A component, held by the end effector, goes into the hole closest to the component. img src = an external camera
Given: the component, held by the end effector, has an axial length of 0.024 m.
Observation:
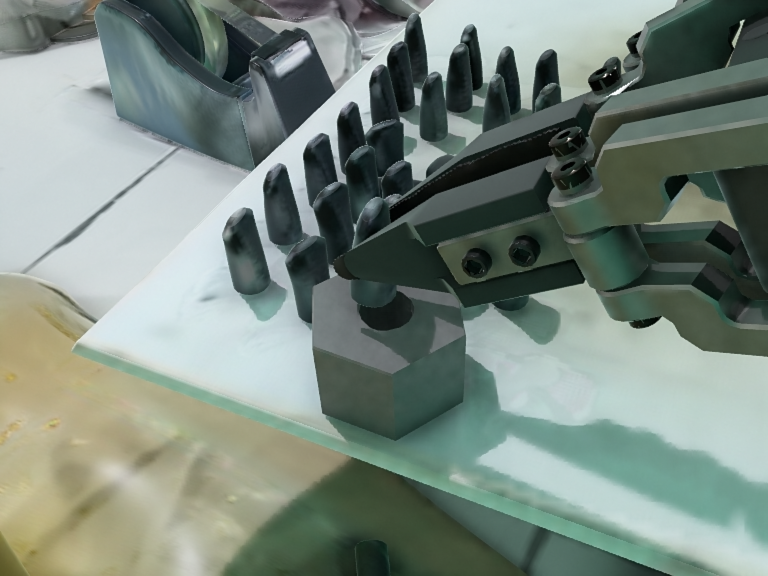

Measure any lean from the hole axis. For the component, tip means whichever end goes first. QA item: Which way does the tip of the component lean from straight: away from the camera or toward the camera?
The tip leans 2° toward the camera.

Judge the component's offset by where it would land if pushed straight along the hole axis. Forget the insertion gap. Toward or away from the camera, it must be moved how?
Toward the camera

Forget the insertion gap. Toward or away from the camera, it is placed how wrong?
Too far away from the camera

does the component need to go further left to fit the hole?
no

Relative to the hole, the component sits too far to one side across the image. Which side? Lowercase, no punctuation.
left

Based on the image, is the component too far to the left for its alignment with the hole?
Yes

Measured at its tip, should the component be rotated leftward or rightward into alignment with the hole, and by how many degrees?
Rightward, 3°

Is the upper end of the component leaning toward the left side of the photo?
No
